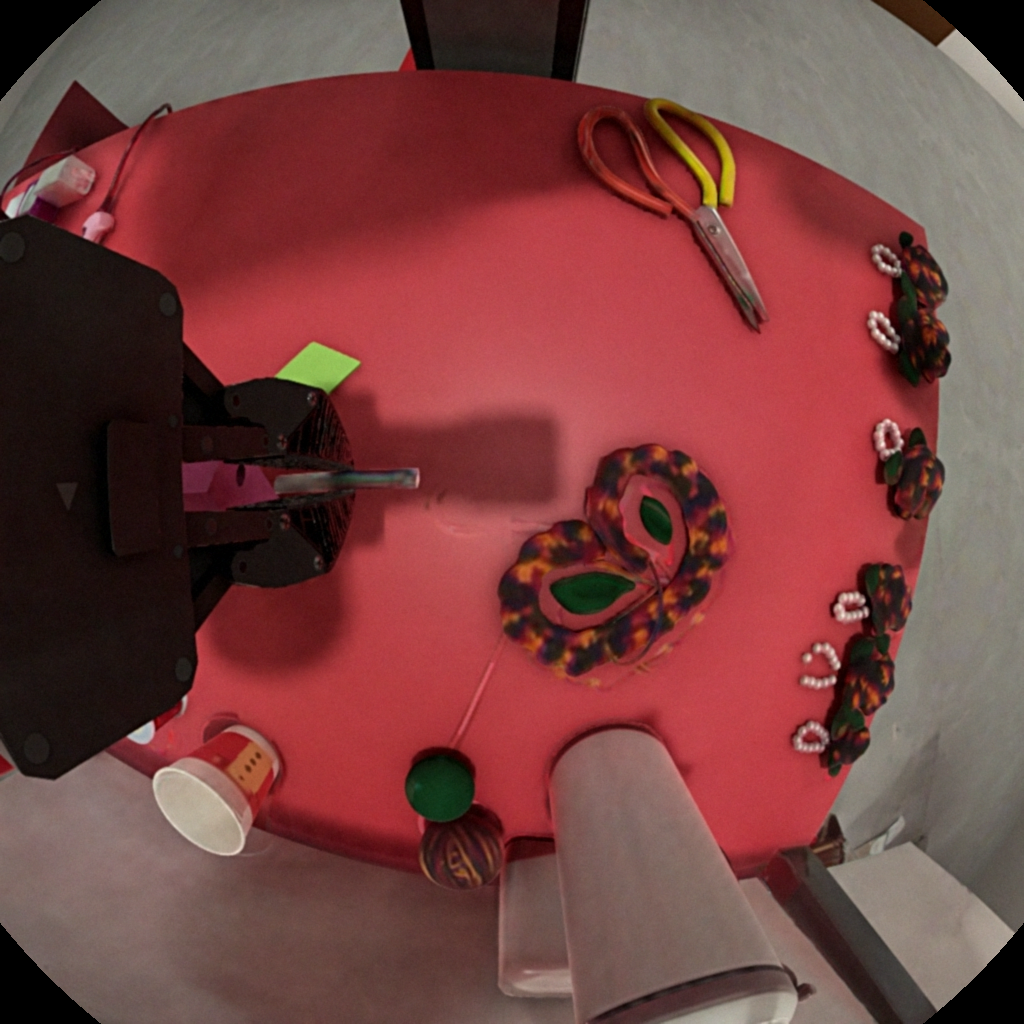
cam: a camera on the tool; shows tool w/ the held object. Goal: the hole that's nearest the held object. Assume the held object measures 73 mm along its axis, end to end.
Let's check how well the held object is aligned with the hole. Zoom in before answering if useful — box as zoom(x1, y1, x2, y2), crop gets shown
zoom(210, 410, 350, 550)
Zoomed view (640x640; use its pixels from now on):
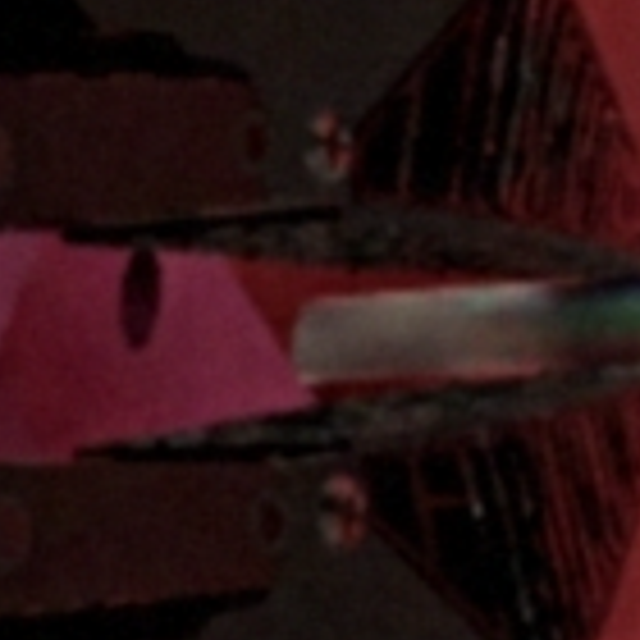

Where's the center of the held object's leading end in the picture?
(308, 340)

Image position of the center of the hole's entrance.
(141, 296)

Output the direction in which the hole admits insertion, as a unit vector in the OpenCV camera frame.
[-1.00, 0.01, -0.01]

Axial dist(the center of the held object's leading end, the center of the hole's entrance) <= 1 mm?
no

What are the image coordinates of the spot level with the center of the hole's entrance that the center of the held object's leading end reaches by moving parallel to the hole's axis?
(133, 346)

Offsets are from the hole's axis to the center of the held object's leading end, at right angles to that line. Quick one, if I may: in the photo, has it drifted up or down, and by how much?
Down, 5 mm

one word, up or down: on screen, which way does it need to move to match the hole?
up

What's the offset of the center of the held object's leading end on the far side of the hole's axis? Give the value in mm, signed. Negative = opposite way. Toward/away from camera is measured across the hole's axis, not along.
-2

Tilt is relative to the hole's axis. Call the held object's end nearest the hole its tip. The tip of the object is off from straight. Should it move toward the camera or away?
toward

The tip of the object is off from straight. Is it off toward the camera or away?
away
